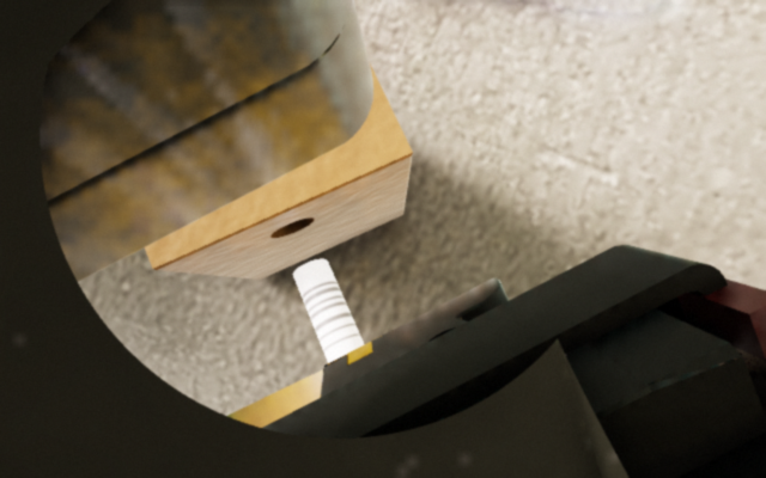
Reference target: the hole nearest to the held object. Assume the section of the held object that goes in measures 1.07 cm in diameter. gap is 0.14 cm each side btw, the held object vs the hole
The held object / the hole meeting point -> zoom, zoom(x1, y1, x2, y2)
zoom(230, 190, 430, 390)
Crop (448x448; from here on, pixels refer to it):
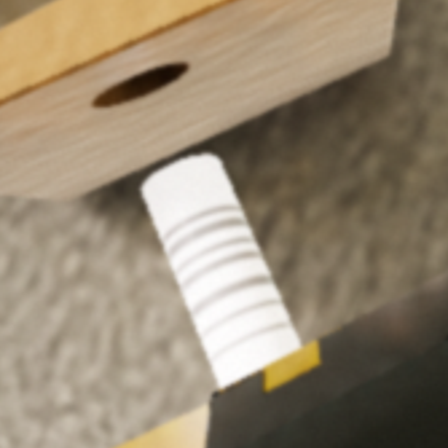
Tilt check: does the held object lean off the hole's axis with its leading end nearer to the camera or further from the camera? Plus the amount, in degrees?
Further, 14°
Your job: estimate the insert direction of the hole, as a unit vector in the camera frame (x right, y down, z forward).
[-0.41, -0.90, 0.12]
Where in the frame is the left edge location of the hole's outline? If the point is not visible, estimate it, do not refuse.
(91, 106)
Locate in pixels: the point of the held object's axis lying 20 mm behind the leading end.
(239, 315)
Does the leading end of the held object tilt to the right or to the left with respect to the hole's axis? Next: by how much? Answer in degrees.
Right, 1°
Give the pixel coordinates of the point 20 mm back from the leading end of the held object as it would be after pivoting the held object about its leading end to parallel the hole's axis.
(243, 318)
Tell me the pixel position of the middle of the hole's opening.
(141, 85)
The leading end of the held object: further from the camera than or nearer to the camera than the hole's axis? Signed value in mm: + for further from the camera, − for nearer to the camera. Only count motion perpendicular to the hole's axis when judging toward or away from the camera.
0.8
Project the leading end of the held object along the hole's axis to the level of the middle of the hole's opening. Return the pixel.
(142, 86)
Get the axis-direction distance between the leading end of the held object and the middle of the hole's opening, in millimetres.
13.0 mm
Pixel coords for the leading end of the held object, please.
(181, 176)
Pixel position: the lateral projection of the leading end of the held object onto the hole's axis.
(180, 175)
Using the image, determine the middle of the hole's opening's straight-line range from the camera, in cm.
13.3 cm
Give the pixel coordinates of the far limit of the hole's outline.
(145, 95)
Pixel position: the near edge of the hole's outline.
(136, 74)
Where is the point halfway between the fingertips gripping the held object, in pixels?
(285, 418)
